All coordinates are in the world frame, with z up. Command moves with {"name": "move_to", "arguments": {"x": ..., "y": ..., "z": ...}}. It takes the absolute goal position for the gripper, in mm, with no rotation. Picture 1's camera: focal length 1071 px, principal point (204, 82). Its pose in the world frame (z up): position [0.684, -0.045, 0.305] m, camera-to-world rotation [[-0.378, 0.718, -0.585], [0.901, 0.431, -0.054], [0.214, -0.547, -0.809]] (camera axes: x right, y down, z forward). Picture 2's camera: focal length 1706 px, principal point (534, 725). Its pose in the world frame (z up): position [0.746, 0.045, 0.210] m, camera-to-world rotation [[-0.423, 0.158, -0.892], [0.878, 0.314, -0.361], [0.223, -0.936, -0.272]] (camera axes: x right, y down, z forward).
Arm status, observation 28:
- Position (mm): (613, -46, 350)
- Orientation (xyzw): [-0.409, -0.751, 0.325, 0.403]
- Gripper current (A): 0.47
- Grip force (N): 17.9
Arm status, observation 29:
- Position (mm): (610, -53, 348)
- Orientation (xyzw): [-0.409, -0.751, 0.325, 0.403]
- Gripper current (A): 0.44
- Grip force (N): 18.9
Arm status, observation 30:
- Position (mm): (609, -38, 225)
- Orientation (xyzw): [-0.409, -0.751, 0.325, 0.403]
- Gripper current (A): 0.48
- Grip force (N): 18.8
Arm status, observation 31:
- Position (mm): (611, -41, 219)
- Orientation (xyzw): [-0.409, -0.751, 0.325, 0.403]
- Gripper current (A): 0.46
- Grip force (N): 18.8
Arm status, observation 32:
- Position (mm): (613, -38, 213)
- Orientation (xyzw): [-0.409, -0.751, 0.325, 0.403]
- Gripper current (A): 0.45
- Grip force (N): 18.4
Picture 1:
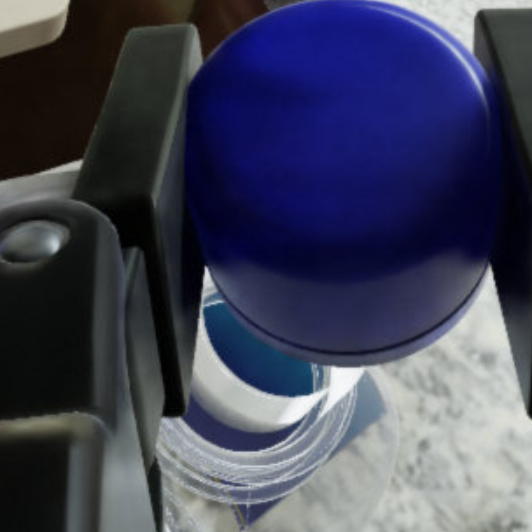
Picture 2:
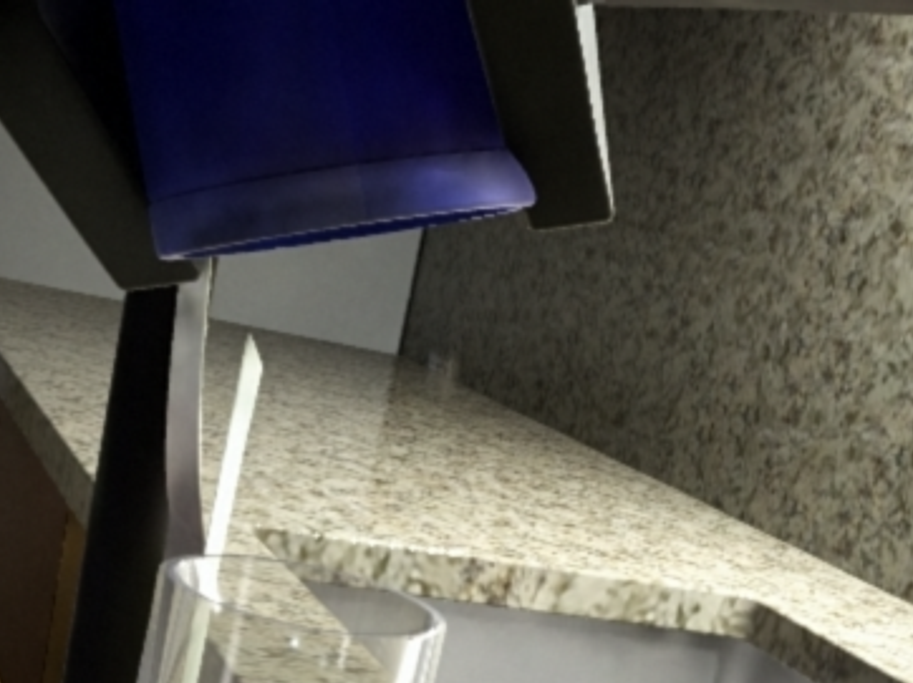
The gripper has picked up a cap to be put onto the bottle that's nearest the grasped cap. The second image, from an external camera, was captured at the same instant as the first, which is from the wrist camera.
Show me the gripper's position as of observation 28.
(613, -46, 350)
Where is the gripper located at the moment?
(613, -38, 213)
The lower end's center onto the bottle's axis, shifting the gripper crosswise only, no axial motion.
{"name": "move_to", "arguments": {"x": 610, "y": -37, "z": 213}}
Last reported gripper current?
0.45 A
